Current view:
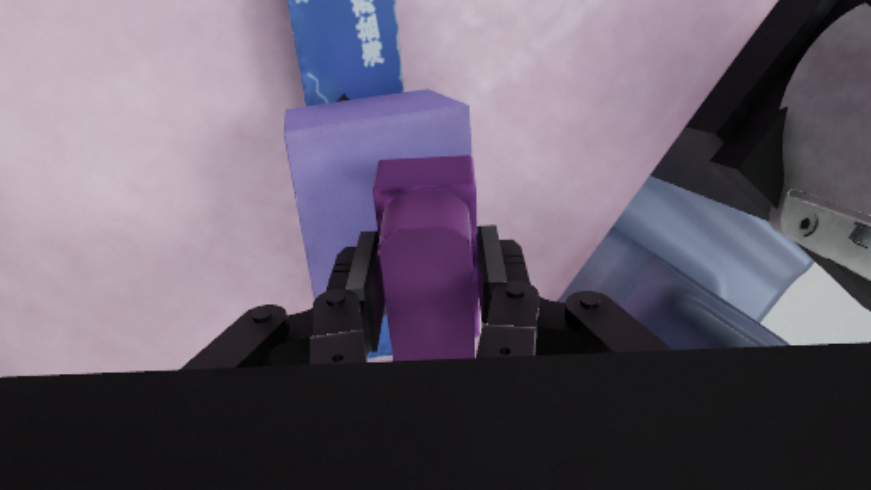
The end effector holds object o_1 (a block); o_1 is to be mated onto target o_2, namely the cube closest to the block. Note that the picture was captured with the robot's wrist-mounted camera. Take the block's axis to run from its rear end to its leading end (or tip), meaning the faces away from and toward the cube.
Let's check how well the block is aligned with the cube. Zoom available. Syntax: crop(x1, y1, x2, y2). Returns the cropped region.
crop(220, 0, 680, 460)
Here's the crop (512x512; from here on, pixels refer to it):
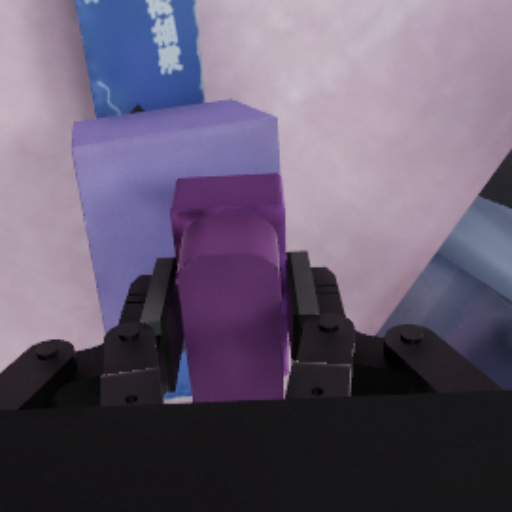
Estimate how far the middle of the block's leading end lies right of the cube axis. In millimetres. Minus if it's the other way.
9.1
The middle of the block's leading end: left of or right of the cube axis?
Right
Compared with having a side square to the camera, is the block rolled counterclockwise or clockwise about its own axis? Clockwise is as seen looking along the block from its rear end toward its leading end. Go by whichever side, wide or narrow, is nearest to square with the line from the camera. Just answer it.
Counterclockwise
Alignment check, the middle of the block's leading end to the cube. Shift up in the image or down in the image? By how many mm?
3.6 mm up
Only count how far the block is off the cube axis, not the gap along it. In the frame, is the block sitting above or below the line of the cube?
Below
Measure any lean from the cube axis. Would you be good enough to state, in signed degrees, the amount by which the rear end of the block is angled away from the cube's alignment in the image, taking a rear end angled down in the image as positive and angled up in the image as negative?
+16°
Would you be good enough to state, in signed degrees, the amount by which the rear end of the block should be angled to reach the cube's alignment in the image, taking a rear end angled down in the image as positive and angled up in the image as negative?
-16°
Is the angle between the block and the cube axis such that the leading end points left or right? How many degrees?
13° right
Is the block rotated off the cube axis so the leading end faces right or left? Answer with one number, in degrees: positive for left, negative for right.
-13
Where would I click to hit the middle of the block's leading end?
(234,265)
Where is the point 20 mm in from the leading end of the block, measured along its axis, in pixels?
(234,304)
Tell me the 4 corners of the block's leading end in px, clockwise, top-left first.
(174,177), (282,172), (286,339), (195,343)
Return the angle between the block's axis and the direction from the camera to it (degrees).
34
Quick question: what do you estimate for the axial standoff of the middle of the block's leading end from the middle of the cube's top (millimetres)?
30.2
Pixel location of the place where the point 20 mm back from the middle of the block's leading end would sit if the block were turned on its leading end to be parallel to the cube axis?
(250,286)
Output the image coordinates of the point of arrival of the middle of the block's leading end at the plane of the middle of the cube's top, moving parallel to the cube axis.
(215,238)
